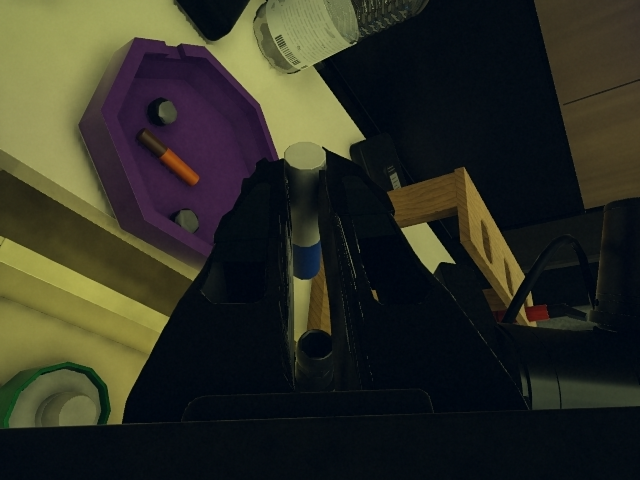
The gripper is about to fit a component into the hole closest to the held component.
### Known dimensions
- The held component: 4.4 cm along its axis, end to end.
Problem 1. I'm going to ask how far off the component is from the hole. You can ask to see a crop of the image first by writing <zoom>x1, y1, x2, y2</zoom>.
<zoom>150, 110, 420, 380</zoom>
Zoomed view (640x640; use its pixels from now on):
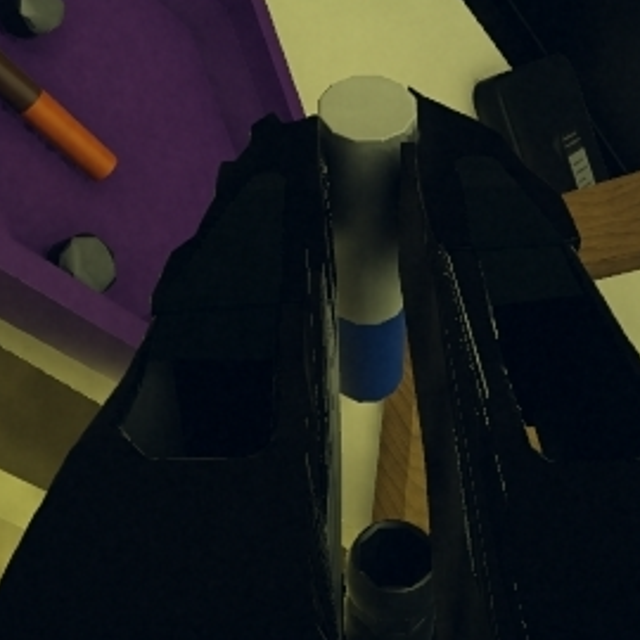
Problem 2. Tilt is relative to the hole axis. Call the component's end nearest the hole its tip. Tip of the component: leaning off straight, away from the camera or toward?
Away
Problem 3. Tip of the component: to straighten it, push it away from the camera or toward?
Toward
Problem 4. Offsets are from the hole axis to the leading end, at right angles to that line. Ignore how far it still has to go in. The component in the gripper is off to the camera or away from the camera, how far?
Away from the camera, 1.8 mm.
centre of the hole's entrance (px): x=394, y=554
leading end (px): x=366, y=375
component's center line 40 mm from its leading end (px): x=367, y=138
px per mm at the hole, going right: 6.9
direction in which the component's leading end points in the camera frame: [-0.03, 0.59, 0.80]
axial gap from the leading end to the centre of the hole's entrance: 34.9 mm
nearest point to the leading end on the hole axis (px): x=404, y=388
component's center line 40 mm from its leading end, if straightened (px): x=375, y=88
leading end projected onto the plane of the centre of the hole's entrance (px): x=361, y=542
